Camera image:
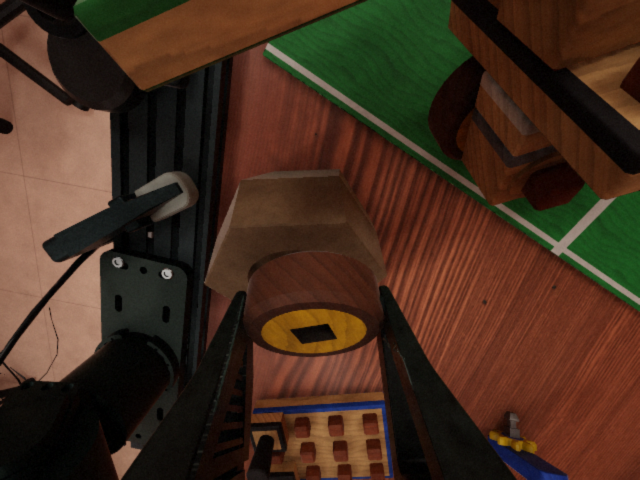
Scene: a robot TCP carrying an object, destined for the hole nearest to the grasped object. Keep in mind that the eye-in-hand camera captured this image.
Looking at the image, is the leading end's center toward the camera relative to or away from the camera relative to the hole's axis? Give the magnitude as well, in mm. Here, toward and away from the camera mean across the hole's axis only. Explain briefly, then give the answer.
Leading end at x=313, y=286, hole at x=296, y=280
Gap along the axis ≈ 24.4 mm
Pushed straight in, it lands at x=311, y=242
Its miss has a component of 38.0 px toward the camera
Scale that way ≈ 1.19 px/mm
Offset = 38.0 / 1.19 = 31.9 mm
So: Toward, 31.9 mm
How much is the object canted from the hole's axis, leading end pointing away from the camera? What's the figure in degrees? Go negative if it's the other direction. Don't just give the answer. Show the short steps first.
Leading end at x=313, y=286
20 mm back along its center line: x=314, y=333
If it were straight, that would be at x=314, y=333
The difference has a component of 0.1 px away from the camera
At about 1.15 px/mm, that's 0.1 / 1.15 = 0.1 mm
Its tail end leans asin(0.1 / 20) = 0° that way
So: 0
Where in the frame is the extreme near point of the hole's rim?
x=294, y=250
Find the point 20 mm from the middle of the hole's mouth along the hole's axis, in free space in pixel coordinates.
x=295, y=314
